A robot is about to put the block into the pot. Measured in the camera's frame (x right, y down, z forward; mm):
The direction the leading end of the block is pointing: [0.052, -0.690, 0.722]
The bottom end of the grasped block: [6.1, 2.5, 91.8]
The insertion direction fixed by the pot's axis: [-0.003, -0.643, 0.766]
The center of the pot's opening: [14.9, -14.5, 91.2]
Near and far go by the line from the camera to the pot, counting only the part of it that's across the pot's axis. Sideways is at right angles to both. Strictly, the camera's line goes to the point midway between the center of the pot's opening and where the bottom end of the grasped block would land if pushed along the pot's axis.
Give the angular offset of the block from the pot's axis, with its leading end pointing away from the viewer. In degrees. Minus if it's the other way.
-3
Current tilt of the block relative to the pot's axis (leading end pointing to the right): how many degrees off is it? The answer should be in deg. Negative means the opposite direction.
4
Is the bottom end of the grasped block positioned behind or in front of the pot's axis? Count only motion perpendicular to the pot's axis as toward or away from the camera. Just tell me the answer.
behind
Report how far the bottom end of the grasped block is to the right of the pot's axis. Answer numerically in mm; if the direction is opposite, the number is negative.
-11.2
